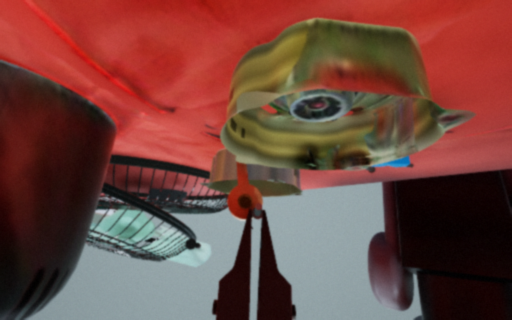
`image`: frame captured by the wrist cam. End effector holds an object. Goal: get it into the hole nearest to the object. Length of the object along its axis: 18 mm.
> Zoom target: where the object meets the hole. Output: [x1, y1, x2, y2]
[220, 160, 320, 260]
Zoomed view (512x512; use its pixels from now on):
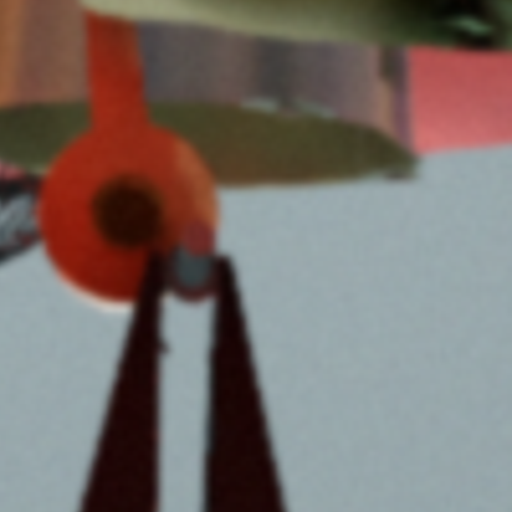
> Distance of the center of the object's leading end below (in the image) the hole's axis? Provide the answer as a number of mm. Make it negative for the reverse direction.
6.8
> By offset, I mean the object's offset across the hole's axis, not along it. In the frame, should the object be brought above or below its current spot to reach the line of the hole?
Above
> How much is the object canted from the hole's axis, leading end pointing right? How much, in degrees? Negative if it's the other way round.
2
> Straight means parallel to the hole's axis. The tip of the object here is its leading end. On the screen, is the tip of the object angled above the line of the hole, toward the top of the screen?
No
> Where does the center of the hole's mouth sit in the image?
(128,210)
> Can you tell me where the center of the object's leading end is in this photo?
(191,276)
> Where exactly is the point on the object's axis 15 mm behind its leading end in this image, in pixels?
(197,245)
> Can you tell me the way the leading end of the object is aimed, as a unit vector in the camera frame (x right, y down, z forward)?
[-0.03, 0.40, 0.92]
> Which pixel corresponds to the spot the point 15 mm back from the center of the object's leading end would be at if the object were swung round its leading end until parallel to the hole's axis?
(202,264)
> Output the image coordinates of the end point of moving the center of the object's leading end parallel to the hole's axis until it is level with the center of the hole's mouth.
(191,276)
